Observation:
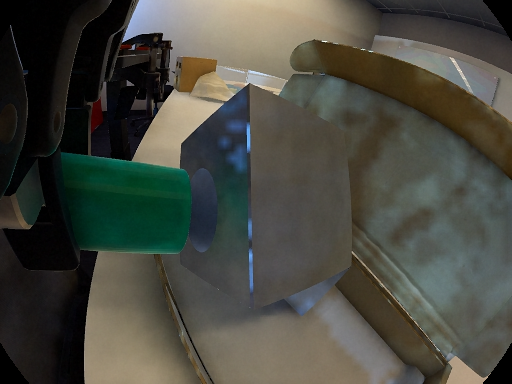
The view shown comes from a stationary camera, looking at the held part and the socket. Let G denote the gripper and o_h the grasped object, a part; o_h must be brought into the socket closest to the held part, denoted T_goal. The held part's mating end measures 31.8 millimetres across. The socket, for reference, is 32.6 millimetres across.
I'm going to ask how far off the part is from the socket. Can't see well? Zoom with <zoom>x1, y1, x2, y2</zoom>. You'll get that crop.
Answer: <zoom>0, 100, 270, 370</zoom>
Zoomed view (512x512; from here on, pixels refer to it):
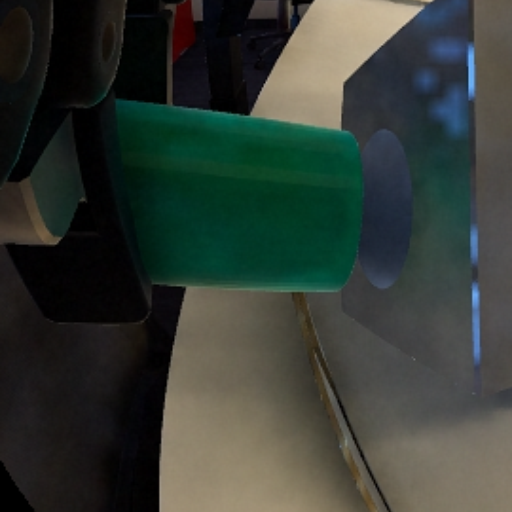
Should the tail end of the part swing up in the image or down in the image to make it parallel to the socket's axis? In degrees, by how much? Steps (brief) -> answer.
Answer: Leading end at (338, 211)
30 mm back along its center line: (187, 197)
If it were straight, that would be at (186, 207)
The difference has a component of 10.4 px up in the image
At about 5.66 px/mm, that's 10.4 / 5.66 = 1.8 mm
Its tail end leans asin(1.8 / 30) = 3° that way, so its leading end points down in the image
=> down, 3 deg
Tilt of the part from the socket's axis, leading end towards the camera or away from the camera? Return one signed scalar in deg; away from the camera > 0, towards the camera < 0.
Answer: -1
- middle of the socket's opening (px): (376, 209)
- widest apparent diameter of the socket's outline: 159 px
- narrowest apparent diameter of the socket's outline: 60 px
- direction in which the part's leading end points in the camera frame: [0.80, 0.11, 0.59]
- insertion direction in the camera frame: [0.79, 0.05, 0.62]
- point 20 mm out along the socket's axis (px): (280, 207)
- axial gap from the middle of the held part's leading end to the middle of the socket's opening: 8.1 mm
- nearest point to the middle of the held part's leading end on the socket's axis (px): (339, 208)
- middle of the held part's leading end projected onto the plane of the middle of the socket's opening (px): (375, 212)
